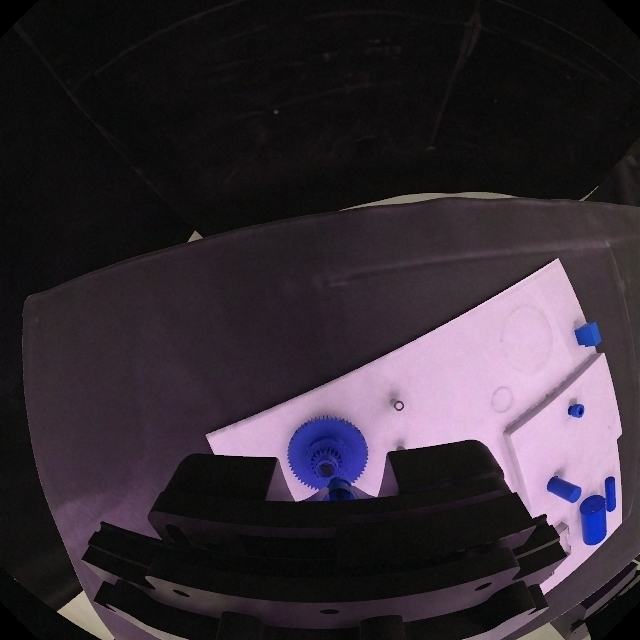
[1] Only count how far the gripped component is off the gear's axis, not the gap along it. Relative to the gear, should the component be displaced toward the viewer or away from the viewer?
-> Toward the viewer
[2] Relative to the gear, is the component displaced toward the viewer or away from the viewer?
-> Away from the viewer
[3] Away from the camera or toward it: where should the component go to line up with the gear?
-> Toward it
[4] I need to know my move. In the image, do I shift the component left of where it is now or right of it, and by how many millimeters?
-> Left of it, 8 mm
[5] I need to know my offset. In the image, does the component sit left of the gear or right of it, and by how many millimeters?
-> Right of it, 8 mm
